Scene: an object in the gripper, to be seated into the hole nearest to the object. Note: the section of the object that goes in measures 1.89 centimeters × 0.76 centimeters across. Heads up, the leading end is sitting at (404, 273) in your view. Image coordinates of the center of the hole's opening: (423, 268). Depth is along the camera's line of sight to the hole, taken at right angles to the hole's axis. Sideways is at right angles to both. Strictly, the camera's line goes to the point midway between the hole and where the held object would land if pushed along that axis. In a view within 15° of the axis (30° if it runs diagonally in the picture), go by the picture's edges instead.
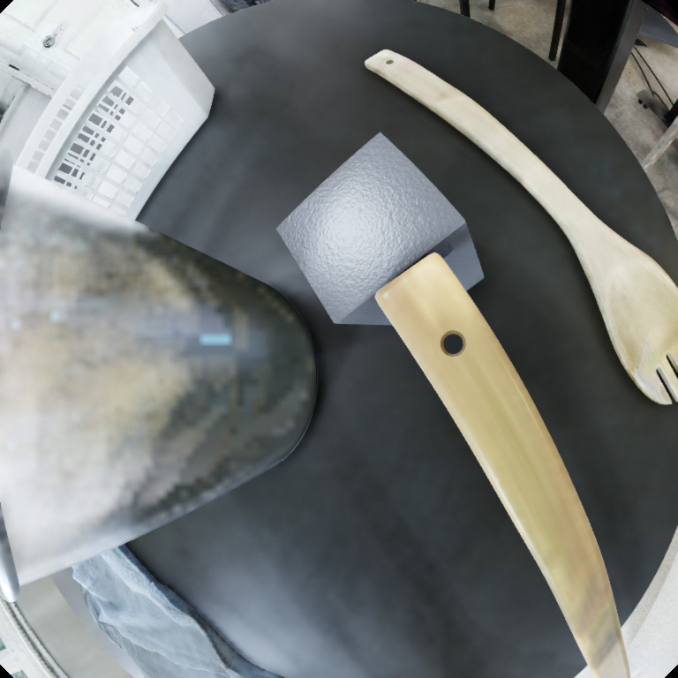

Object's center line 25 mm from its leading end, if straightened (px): (464, 362)
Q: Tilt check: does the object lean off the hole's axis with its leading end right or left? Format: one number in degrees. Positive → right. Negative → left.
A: 0
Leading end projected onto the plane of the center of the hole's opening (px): (402, 269)
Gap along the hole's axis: 1.1 mm
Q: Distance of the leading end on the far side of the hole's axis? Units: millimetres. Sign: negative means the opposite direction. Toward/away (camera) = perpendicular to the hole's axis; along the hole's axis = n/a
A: -9.6
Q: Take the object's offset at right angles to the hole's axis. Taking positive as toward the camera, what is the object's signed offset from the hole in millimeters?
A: +9.6 mm
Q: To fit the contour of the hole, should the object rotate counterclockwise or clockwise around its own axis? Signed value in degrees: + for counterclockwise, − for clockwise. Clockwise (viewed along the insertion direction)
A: +9
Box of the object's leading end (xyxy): [372, 249, 436, 296]
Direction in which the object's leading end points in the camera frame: [-0.50, -0.83, 0.23]
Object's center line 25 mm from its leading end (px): (464, 362)
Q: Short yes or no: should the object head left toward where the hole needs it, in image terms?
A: No
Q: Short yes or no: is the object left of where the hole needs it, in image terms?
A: Yes
